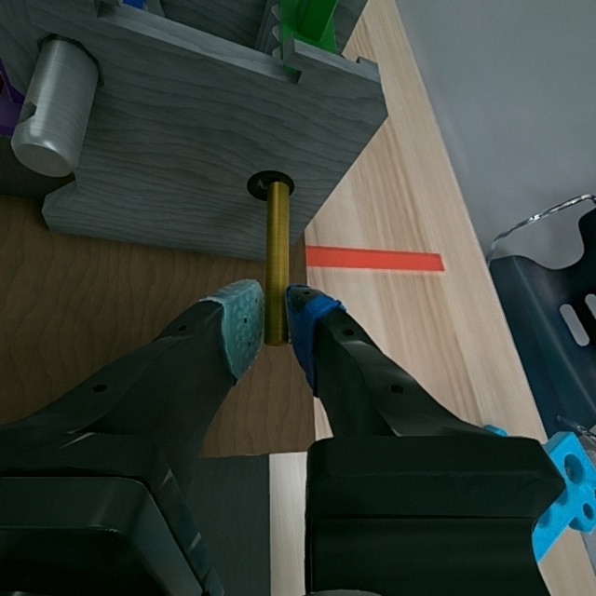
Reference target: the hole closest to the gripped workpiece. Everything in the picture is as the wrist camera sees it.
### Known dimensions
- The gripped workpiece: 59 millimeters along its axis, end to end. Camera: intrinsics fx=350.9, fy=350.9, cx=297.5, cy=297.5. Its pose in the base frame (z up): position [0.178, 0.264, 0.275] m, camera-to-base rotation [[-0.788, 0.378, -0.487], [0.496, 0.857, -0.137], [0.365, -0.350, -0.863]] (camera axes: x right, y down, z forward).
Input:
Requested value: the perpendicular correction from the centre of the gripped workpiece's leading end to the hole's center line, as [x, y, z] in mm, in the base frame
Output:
[2.0, -1.2, -1.5]
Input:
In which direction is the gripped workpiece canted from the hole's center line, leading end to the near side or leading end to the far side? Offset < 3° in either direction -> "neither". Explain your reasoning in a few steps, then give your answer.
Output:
If it were straight, the gripped workpiece would be seen about 51° from end-on
It's seen about 55° from end-on
Its back end leans 55 - 51 = 4° to the far side, so its leading end points to the near side
Final answer: near side
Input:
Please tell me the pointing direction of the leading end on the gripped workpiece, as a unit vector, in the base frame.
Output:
[-0.50, -0.86, 0.06]
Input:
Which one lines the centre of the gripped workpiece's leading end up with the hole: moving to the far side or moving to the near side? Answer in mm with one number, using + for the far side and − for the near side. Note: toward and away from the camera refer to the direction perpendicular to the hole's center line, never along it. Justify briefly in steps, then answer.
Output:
Leading end at [278, 187], hole at [271, 186]
Gap along the axis ≈ 0.8 mm
Pushed straight in, it lands at [278, 185]
Its miss has a component of 1.3 px to the near side
Scale that way ≈ 1.75 px/mm
Offset = 1.3 / 1.75 = 0.7 mm
Final answer: 0.7
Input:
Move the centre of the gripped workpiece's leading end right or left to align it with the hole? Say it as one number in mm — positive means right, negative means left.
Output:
-2.7
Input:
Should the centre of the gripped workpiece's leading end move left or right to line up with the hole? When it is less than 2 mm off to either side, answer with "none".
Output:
left
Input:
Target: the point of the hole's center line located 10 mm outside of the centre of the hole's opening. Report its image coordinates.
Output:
[270, 208]
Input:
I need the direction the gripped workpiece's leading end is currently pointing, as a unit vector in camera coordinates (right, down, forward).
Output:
[-0.01, -0.95, 0.31]
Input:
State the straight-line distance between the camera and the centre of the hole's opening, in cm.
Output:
13.9 cm
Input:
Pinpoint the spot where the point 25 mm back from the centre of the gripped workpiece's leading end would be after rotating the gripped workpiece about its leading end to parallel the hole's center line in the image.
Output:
[278, 245]
